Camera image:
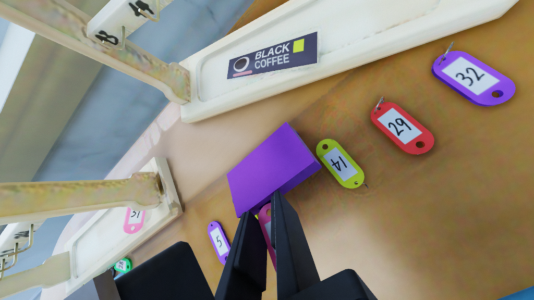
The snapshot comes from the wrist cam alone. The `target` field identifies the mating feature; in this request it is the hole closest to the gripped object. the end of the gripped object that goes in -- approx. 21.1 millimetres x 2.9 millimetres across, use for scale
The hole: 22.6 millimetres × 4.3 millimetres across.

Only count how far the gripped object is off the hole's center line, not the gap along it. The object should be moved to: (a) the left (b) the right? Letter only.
b

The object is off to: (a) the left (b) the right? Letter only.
a

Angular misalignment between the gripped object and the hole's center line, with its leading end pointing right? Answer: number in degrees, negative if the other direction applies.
-1

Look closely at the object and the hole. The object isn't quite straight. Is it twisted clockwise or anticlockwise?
clockwise

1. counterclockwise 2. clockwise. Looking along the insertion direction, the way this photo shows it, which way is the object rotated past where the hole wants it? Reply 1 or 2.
2
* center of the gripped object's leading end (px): (266,204)
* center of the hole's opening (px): (268,202)
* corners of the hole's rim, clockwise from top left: (256,209), (278,194), (281,194), (260,209)
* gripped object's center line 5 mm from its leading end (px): (269,210)
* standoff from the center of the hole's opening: 0.16 cm
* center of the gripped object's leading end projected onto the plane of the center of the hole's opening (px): (265,202)
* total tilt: 2°
